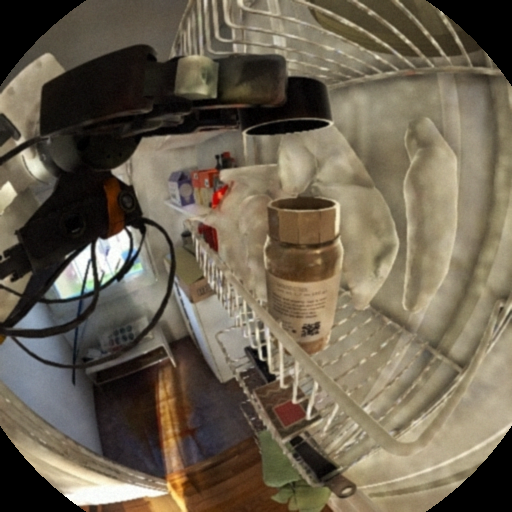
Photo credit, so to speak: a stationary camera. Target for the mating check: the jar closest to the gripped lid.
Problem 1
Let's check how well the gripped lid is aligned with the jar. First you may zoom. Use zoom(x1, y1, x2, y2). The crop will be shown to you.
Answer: zoom(190, 60, 370, 240)
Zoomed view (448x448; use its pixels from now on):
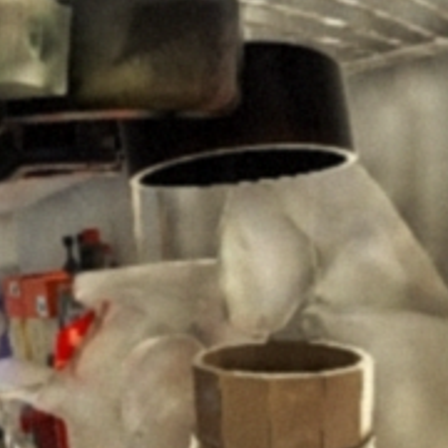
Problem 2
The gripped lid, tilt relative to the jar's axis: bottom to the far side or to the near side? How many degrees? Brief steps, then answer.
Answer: If it were straight, the gripped lid would be seen about 98° from end-on
It's seen about 99° from end-on
Its top leans 99 - 98 = 1° to the far side, so its bottom points to the near side
So: Near side, 1°
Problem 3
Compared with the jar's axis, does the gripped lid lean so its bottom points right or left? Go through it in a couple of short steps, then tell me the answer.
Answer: Bottom at (243, 169)
10 mm back along its center line: (235, 122)
If it were straight, that would be at (238, 121)
The difference has a component of 3.8 px left
At about 5.2 px/mm, that's 3.8 / 5.2 = 0.7 mm
Its top leans asin(0.7 / 10) = 4° that way, so its bottom points right
So: Right
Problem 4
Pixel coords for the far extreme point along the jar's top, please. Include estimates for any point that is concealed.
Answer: (279, 338)
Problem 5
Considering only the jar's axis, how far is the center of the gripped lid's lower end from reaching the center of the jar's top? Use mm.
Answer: 38.8 mm
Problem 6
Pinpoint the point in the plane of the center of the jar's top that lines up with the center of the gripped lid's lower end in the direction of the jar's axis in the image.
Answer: (253, 359)
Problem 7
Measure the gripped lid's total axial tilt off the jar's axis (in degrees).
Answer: 4°
